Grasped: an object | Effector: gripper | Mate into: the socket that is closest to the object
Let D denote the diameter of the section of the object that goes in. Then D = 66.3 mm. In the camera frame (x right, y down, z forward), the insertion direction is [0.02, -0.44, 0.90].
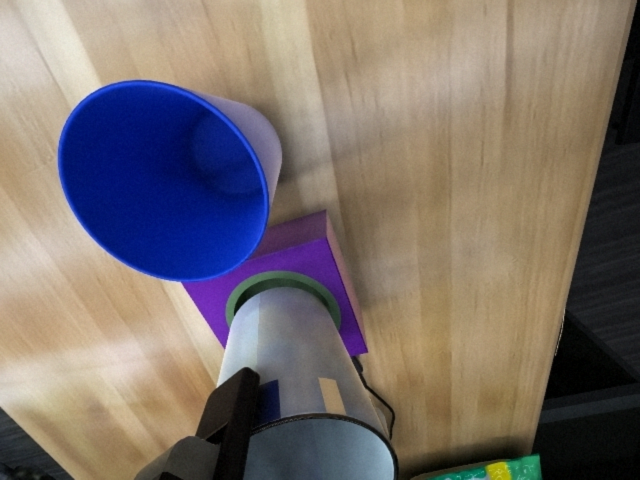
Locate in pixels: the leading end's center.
[282, 330]

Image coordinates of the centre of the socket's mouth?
[283, 319]

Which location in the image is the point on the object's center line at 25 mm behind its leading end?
[285, 355]

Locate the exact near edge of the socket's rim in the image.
[290, 279]

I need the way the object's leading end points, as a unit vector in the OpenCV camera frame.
[-0.18, -0.28, 0.94]

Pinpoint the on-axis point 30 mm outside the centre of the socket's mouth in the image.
[276, 354]

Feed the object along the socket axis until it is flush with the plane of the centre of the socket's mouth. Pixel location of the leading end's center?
[284, 320]

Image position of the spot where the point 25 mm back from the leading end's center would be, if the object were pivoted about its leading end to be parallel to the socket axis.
[276, 361]

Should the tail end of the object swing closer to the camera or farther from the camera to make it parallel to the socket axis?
Farther

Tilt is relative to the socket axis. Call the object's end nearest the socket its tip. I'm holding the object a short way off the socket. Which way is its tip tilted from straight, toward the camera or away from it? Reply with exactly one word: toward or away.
away

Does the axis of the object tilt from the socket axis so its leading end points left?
Yes

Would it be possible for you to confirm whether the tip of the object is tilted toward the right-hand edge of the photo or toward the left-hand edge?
It is tilted toward the left-hand edge.
